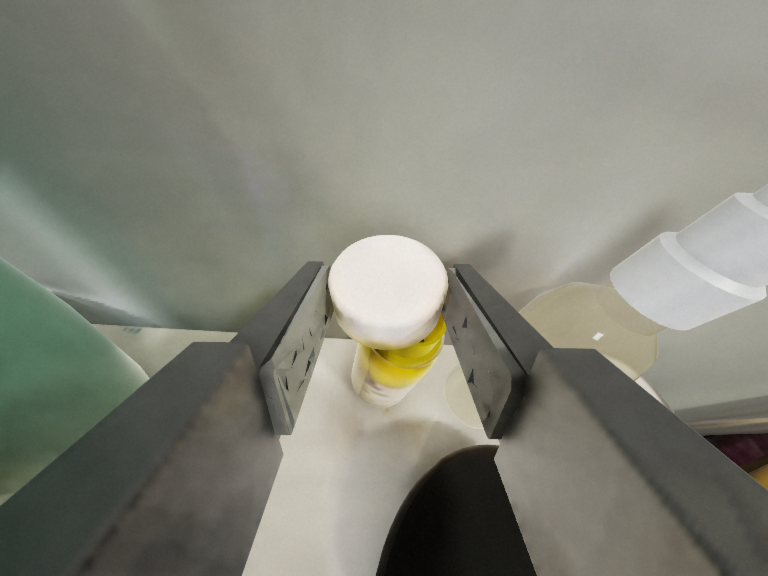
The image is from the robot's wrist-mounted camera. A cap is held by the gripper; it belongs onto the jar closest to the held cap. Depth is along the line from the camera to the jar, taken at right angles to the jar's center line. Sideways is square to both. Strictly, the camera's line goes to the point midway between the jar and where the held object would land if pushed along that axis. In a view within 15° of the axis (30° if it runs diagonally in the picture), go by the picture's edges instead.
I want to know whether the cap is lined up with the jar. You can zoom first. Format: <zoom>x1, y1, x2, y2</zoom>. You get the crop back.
<zoom>250, 150, 540, 440</zoom>
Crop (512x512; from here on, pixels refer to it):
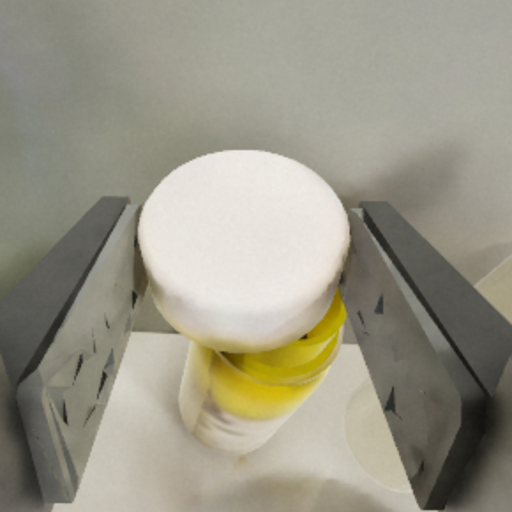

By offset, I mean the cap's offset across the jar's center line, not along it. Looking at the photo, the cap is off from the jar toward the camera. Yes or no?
Yes

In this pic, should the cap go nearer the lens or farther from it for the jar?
Farther

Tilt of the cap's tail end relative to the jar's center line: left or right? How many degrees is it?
9° left

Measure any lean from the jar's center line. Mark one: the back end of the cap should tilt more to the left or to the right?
right

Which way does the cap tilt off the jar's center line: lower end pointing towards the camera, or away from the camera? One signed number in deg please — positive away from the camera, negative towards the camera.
4

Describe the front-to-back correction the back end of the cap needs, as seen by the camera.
Leaning away from the camera

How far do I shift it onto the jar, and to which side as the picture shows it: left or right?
9.2 mm to the right

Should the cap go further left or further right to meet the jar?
right
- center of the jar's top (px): (288, 288)
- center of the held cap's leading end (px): (242, 269)
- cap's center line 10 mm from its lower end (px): (243, 232)
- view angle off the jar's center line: 36°
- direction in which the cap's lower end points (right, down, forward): [-0.01, 0.61, 0.79]
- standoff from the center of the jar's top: 13.2 mm
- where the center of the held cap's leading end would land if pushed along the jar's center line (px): (229, 307)
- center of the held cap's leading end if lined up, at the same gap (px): (308, 250)
